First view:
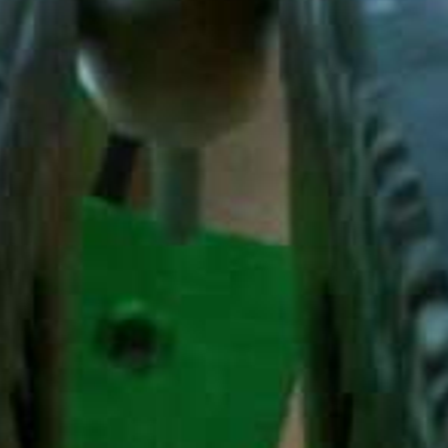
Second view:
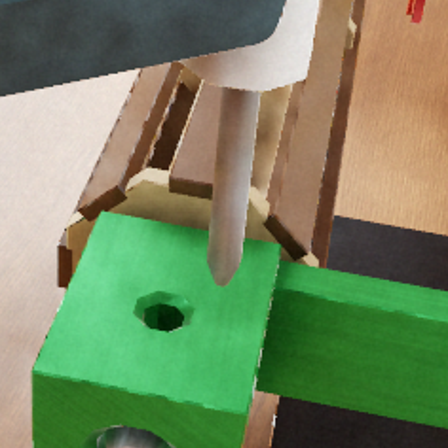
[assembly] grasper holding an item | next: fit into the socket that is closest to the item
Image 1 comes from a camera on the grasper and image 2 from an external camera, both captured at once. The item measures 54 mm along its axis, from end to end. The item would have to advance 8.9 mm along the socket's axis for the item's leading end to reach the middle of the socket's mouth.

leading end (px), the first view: [179, 239]
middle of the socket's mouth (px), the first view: [133, 339]
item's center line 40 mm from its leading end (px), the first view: [177, 9]
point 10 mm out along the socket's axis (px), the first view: [132, 297]
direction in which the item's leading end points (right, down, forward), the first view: [0.06, 0.47, 0.88]
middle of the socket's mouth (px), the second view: [163, 311]
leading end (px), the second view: [221, 283]
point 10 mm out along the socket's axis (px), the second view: [169, 254]
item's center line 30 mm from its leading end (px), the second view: [242, 75]
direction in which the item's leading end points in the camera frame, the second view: [-0.06, 0.75, 0.65]
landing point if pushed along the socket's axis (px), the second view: [214, 334]
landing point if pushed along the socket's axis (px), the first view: [178, 278]

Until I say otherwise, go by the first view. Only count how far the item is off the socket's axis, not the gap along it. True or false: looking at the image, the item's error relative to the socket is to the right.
True

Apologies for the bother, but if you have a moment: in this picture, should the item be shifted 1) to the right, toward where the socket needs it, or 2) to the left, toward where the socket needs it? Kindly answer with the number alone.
2

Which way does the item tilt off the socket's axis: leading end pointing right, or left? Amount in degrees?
right, 1°

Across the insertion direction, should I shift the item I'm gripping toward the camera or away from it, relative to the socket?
I should shift it toward the camera.

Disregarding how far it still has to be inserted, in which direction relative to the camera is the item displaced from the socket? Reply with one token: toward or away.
away

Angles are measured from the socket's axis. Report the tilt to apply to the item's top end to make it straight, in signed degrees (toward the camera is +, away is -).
-2°

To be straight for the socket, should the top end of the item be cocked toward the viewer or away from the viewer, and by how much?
Away from the viewer, 2°

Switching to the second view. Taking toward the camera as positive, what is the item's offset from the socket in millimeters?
3 mm

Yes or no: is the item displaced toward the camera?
Yes

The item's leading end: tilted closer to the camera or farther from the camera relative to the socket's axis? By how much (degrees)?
closer, 1°
